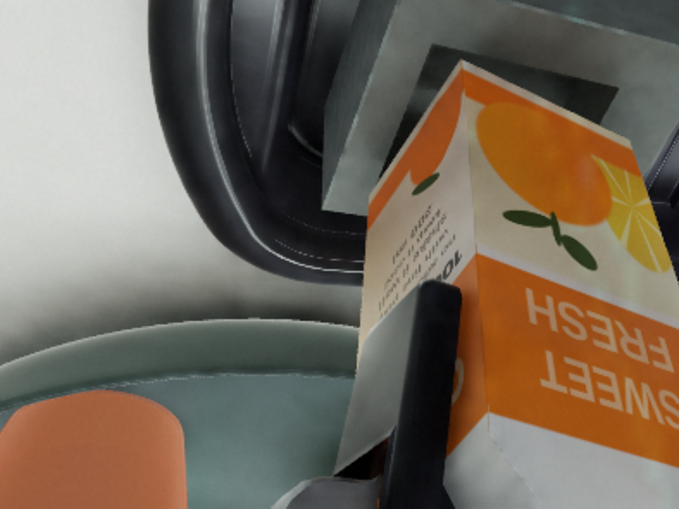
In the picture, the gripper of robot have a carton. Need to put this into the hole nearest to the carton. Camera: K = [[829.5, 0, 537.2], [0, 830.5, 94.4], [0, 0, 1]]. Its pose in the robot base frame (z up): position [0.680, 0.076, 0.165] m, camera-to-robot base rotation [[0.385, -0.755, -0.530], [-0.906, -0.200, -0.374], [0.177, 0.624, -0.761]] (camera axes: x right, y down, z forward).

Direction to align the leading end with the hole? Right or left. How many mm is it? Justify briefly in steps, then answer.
Leading end at (499, 168), hole at (495, 138)
Gap along the axis ≈ 8.3 mm
Pushed straight in, it lands at (493, 140)
Its miss has a component of 2.5 px left
Scale that way ≈ 4.82 px/mm
Offset = 2.5 / 4.82 = 0.5 mm
Answer: Right, 0.5 mm
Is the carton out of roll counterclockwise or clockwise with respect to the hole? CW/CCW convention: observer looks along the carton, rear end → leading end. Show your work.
Across its leading end, its midline runs from (412, 130) to (578, 202)
Matched to the hole, that would run from (404, 145) to (587, 189)
So it's rolled about 11° clockwise
Answer: Clockwise
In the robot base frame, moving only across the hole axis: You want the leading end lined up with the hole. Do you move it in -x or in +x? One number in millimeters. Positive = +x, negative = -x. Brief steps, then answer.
Move right ≈ 0.5 mm, along [0.50, -0.87, 0.00]
Move away from the camera ≈ -0.5 mm, along [-0.87, -0.50, 0.00]
x: 0.5 × 0.5 + -0.5 × -0.87 = 0.7 mm
Answer: 0.7
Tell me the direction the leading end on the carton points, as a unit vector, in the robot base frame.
[-0.06, -0.09, -0.99]
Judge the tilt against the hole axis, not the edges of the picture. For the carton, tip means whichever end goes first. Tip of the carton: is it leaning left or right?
Right.
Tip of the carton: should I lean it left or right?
Left.
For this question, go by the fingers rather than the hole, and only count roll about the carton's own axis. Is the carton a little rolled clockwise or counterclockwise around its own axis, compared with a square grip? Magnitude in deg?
Clockwise, 1°
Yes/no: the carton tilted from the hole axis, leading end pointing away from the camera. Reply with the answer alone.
Yes
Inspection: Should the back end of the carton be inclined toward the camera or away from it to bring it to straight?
The back end should be inclined 6° away from the camera.
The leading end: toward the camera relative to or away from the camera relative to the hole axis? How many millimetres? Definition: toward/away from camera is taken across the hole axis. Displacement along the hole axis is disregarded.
Away, 0.5 mm
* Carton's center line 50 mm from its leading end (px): (526, 376)
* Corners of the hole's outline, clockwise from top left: (432, 43), (620, 87), (547, 214), (374, 186)
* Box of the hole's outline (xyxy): [374, 43, 620, 214]
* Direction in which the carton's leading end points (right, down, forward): [-0.12, -0.56, 0.82]
